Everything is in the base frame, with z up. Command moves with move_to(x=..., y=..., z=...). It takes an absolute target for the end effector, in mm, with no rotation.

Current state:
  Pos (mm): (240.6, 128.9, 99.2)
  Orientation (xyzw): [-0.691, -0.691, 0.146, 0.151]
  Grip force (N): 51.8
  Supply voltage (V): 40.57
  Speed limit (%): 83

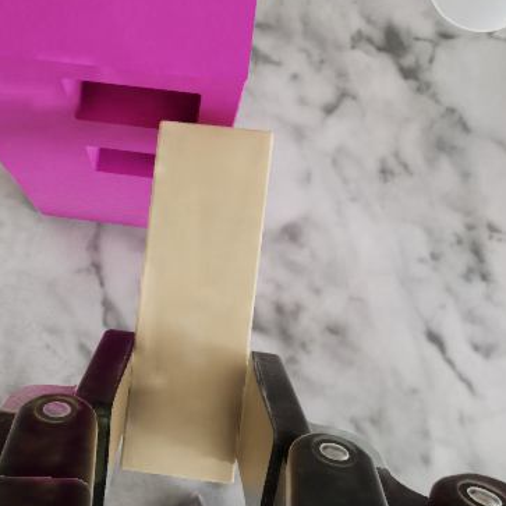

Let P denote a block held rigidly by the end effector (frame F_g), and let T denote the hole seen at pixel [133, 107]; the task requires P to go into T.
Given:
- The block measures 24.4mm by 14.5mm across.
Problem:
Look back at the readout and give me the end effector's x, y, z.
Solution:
(240.6, 128.9, 99.2)
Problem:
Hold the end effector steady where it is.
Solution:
move_to(x=240.6, y=128.9, z=99.2)
